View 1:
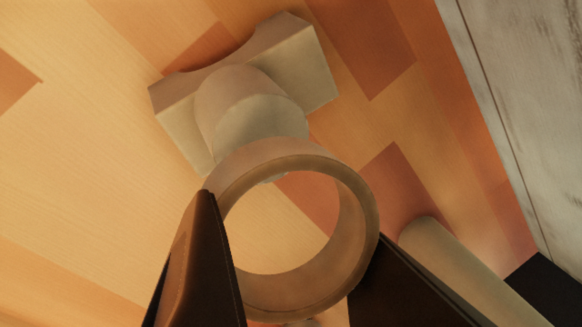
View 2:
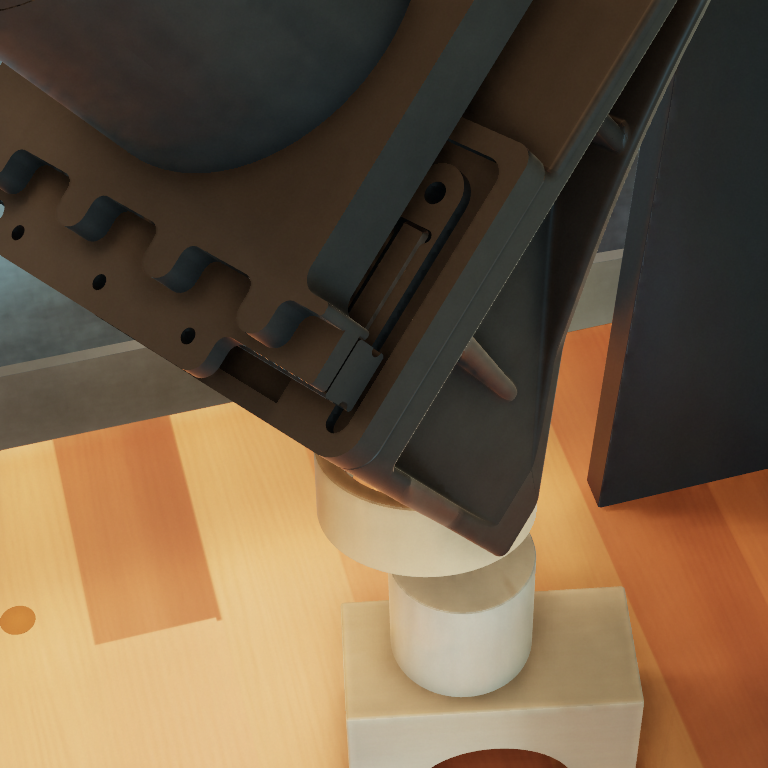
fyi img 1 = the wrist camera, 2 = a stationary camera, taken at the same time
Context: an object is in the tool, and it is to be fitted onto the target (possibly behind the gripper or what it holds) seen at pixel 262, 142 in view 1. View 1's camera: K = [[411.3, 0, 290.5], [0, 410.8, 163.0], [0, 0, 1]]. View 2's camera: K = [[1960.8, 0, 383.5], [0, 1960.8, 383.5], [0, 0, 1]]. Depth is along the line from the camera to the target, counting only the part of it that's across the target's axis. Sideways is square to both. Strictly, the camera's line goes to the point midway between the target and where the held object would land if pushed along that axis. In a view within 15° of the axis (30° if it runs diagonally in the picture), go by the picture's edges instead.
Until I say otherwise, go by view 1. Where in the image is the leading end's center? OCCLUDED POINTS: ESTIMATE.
(277, 215)
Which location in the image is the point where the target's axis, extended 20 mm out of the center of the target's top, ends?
(288, 177)
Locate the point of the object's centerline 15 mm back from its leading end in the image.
(295, 244)
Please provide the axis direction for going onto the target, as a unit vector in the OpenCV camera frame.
[-0.36, -0.47, 0.80]
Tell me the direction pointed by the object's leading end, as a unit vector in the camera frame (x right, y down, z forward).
[-0.29, -0.30, 0.91]
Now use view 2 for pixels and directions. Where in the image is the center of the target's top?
(461, 553)
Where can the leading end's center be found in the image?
(426, 507)
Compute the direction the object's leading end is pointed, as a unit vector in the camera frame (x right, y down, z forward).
[0.02, 0.82, 0.57]
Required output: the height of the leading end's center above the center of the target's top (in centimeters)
2.23 cm
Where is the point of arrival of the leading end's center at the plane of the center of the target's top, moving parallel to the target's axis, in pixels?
(427, 581)
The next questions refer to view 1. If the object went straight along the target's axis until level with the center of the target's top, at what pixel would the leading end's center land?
(251, 170)
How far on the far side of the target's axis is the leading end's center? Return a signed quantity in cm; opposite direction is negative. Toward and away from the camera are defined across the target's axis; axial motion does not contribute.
0.61
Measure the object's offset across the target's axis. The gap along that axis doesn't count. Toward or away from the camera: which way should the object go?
Toward the camera
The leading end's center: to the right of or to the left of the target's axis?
left
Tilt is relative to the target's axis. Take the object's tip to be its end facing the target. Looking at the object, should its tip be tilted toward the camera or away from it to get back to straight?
toward
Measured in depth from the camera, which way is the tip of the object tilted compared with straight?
Away from the camera
